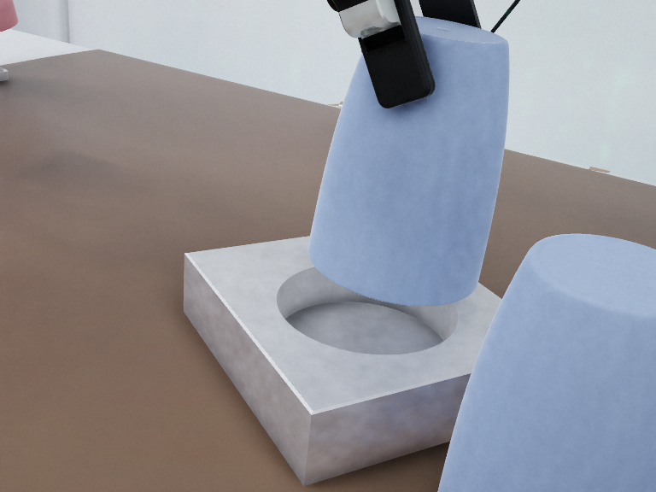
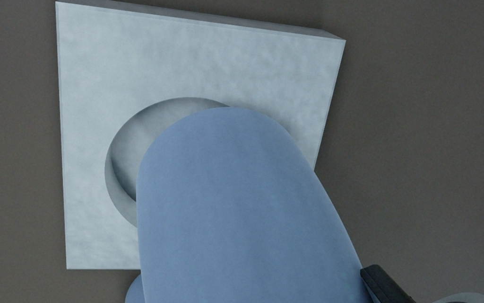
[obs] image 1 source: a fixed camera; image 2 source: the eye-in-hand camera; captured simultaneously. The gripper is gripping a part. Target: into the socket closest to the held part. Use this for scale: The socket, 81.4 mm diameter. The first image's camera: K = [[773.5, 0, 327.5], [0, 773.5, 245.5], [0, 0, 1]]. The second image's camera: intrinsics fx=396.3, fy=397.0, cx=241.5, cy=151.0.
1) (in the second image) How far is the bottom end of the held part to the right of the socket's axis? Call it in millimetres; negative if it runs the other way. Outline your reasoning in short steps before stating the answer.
Leading end at x=222, y=185, socket at x=189, y=175
Gap along the axis ≈ 16.3 mm
Pushed straight in, it lands at x=218, y=168
Its miss has a component of 29.7 px to the right
Scale that way ≈ 2.01 px/mm
Offset = 29.7 / 2.01 = 14.8 mm
=> +14.8
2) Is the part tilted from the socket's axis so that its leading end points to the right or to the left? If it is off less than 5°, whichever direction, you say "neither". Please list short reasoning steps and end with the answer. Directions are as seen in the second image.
Leading end at x=222, y=185
50 mm back along its center line: x=245, y=259
If it were straight, that would be at x=238, y=255
The difference has a component of 6.7 px to the right
At about 2.82 px/mm, that's 6.7 / 2.82 = 2.4 mm
Its tail end leans asin(2.4 / 50) = 3° that way, so its leading end points to the left
=> neither
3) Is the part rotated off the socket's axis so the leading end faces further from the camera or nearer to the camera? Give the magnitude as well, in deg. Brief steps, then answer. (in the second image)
If it were straight, the part would be seen about 31° from end-on
It's seen about 34° from end-on
Its tail end leans 34 - 31 = 3° further from the camera, so its leading end points nearer to the camera
=> 3° nearer
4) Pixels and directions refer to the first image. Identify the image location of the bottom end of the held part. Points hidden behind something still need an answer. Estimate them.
x=392, y=262
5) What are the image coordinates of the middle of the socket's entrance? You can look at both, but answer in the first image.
x=367, y=304
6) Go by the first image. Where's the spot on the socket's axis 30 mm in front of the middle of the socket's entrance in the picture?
x=375, y=243
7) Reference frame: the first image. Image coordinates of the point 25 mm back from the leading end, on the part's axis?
x=403, y=212
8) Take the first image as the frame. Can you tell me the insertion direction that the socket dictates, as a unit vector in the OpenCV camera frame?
[-0.09, 0.90, 0.42]
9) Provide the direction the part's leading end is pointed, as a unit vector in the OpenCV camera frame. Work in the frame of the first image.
[-0.16, 0.89, 0.42]
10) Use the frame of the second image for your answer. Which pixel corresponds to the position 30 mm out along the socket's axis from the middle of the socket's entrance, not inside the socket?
x=192, y=208
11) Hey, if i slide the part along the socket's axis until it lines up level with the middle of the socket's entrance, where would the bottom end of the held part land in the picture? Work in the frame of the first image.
x=388, y=294
